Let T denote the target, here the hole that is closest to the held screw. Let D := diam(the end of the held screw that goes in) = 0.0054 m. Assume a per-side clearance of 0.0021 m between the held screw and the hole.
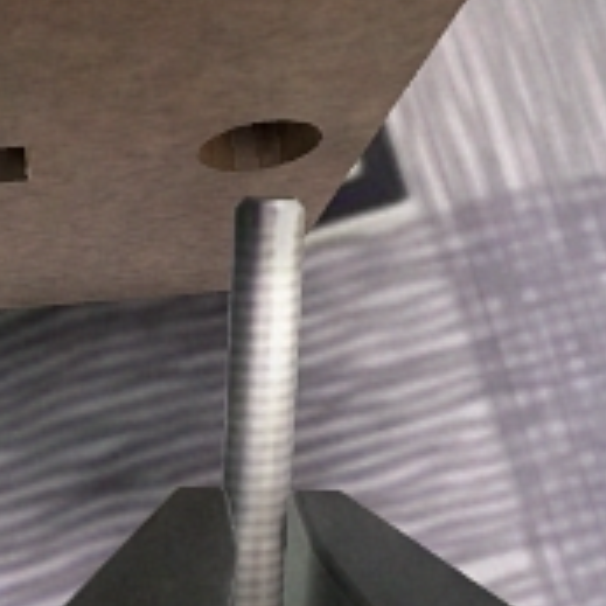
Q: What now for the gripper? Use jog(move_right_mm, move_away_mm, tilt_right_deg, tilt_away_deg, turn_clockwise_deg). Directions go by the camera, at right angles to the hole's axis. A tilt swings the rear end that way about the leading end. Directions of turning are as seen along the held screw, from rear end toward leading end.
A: jog(-0.2, -0.1, 11, -23, 0)
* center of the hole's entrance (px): (259, 146)
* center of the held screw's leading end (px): (269, 198)
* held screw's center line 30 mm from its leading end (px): (252, 569)
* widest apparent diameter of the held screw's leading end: 72 px
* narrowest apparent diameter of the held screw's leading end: 4 px
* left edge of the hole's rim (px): (196, 157)
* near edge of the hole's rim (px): (256, 122)
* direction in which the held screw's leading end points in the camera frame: [0.02, -0.97, -0.24]
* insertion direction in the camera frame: [-0.11, -0.98, 0.17]
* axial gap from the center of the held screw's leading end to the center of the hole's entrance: 4.2 mm
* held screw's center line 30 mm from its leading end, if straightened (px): (324, 586)
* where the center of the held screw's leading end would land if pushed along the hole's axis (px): (262, 146)
